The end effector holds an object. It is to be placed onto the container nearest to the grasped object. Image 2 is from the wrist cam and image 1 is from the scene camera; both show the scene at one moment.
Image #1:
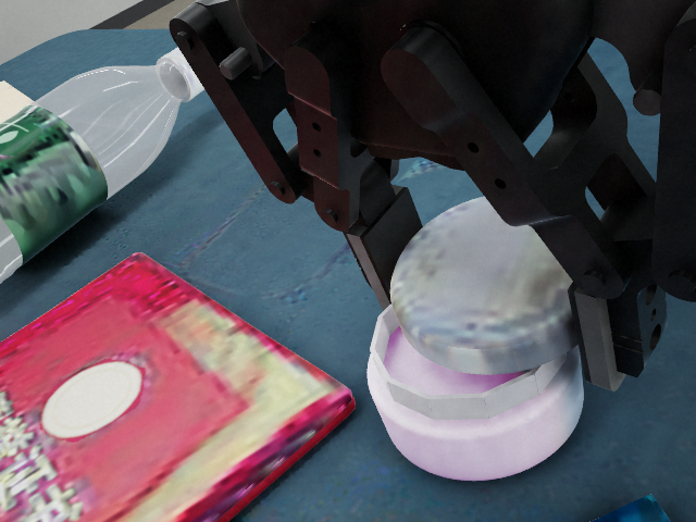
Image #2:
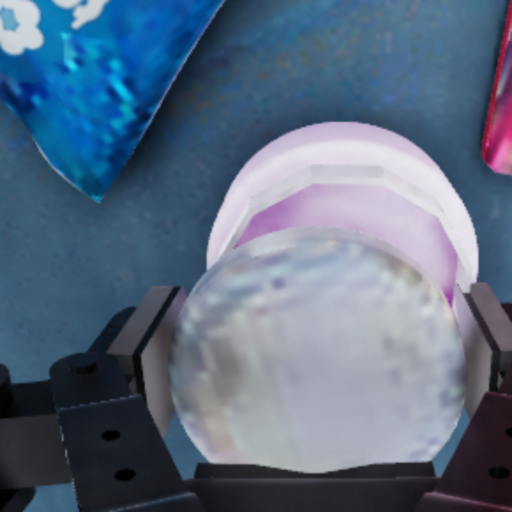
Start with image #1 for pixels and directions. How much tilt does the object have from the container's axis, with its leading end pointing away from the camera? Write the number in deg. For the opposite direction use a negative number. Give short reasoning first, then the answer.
If it were straight, the object would be seen about 51° from end-on
It's seen about 46° from end-on
Its back end leans 51 - 46 = 5° closer to the camera, so its leading end points farther from the camera
So: +5
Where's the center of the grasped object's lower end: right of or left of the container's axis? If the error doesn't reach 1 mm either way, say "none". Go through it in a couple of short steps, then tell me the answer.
Leading end at (502, 287), container at (464, 326)
Gap along the axis ≈ 5.5 mm
Pushed straight on, it lands at (505, 302)
Its miss has a component of 45.5 px right
Scale that way ≈ 3.63 px/mm
Offset = 45.5 / 3.63 = 12.5 mm
So: Right
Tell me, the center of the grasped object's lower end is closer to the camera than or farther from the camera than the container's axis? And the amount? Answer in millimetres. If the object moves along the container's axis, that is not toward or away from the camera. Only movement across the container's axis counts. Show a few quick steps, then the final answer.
Image #1: leading end at (502, 287), container at (464, 326)
Image #2: leading end at (317, 364), container at (343, 297)
Let g be the gap along the axis, d the offset away from image #1's camera, and s the offset to the right in image #1
s ≈ 12.5 mm
In image #1 it looks 7.8 mm out along the axis: 0.75 g + 0.66 d - 0.03 s = 7.8
In image #2 it looks -6.4 mm across the axis (right is positive): 0.6 d - 0.8 s = -6.4
Solving: g = 5.6 mm, d = 6.0 mm
So: 6.0 mm farther
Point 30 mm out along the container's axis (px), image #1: (441, 240)
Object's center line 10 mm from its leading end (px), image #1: (494, 262)
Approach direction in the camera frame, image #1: [0.28, 0.78, 0.56]
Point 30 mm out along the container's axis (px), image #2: (350, 382)
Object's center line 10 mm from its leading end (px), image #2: (317, 388)
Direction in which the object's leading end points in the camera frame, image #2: [-0.03, -0.22, 0.97]
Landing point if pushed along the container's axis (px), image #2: (317, 350)
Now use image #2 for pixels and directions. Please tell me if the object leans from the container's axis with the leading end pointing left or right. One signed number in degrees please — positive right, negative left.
0
